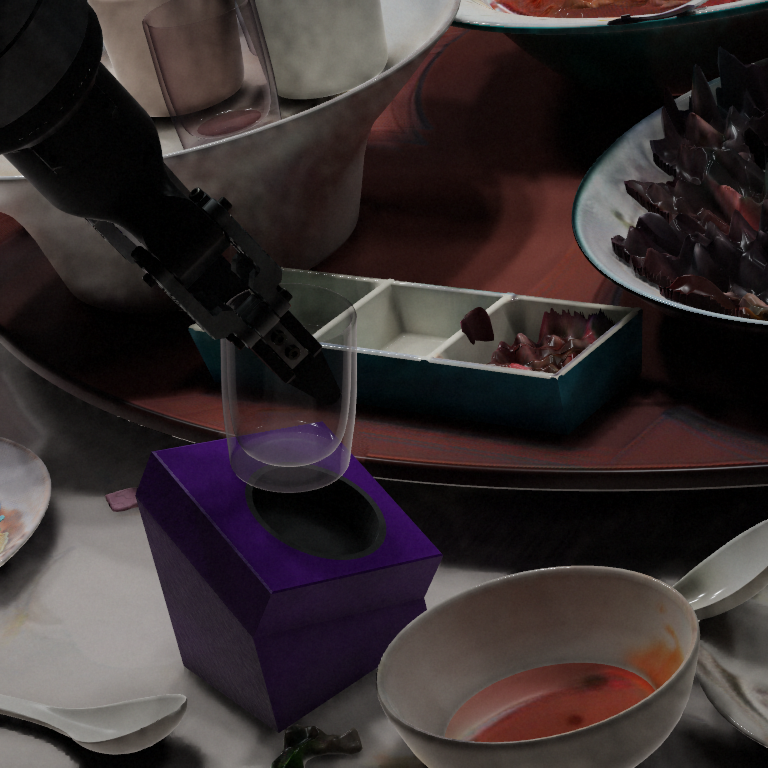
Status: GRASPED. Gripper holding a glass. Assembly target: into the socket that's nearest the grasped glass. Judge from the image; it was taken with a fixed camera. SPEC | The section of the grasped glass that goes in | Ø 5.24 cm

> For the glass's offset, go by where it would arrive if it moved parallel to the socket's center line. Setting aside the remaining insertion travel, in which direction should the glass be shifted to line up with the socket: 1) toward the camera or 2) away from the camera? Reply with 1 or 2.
1
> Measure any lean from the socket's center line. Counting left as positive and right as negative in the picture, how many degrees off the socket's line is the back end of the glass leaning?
19°
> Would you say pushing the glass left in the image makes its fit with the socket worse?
Yes
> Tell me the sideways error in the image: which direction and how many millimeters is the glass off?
Left, 17 mm
